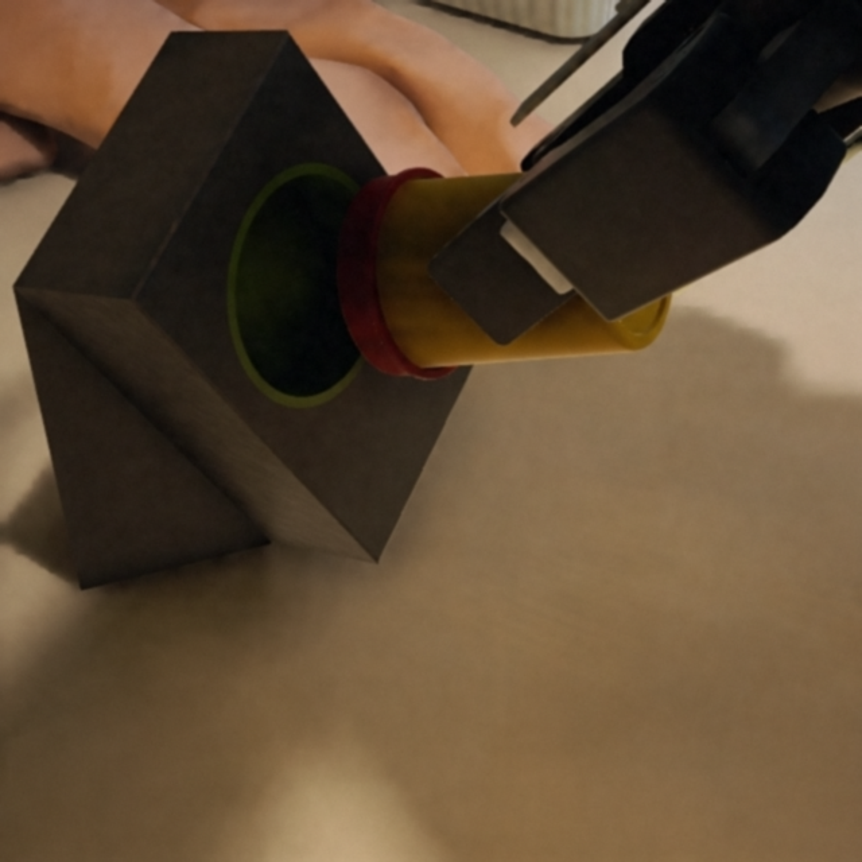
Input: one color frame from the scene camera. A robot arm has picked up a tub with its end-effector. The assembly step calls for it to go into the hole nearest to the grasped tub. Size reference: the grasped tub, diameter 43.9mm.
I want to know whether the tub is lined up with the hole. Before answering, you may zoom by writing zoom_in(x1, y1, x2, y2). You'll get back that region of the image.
zoom_in(110, 50, 570, 510)
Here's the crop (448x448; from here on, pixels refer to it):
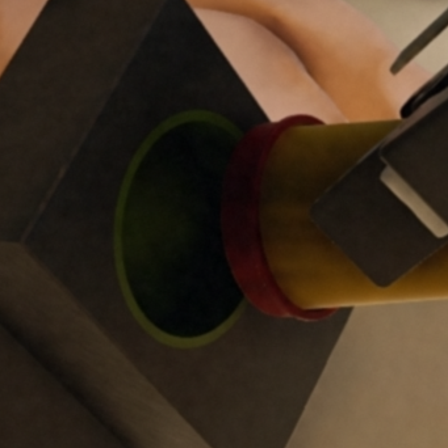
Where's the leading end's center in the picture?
(274, 220)
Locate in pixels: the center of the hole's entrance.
(195, 230)
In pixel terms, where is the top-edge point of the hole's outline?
(205, 121)
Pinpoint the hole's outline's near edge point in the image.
(122, 223)
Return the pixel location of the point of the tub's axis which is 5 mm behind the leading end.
(293, 218)
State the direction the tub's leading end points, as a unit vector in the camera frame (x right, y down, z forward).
[-0.85, 0.01, 0.53]
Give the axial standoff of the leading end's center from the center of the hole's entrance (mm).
5 mm
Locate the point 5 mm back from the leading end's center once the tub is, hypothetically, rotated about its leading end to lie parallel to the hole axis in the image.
(292, 221)
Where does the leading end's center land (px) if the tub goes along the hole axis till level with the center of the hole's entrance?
(256, 218)
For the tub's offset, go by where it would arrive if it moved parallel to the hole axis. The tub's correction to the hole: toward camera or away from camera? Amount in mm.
Toward camera, 20 mm.
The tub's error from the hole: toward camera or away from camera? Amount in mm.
Away from camera, 20 mm.
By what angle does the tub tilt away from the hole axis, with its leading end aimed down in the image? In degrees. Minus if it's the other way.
+8
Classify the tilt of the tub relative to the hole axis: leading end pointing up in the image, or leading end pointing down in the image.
down
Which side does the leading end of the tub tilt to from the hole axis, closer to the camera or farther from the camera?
closer
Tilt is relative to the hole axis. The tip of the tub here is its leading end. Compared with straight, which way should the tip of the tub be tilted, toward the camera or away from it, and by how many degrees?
Away from the camera, 4°
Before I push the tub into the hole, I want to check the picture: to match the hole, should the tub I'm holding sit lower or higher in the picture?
lower
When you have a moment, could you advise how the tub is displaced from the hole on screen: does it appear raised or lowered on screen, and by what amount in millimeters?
Raised, 4 mm
